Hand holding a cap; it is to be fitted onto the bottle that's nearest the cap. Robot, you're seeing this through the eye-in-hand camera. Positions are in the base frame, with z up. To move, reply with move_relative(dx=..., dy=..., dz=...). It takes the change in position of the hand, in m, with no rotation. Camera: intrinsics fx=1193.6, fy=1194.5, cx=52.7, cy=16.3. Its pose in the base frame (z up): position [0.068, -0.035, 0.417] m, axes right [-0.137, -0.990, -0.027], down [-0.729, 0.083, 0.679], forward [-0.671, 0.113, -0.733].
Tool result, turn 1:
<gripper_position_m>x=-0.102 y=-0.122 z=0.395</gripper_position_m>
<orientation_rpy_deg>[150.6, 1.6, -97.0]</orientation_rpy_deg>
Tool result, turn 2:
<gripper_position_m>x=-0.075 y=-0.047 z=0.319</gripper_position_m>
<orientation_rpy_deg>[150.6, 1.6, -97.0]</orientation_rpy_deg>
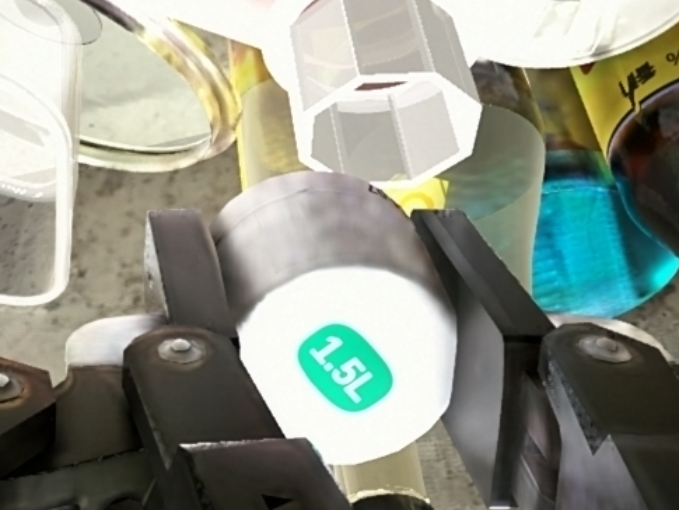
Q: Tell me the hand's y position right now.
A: -0.047
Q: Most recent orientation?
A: [150.6, 1.6, -97.0]
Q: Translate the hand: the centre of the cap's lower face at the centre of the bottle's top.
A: move_relative(dx=0.012, dy=-0.013, dz=-0.014)
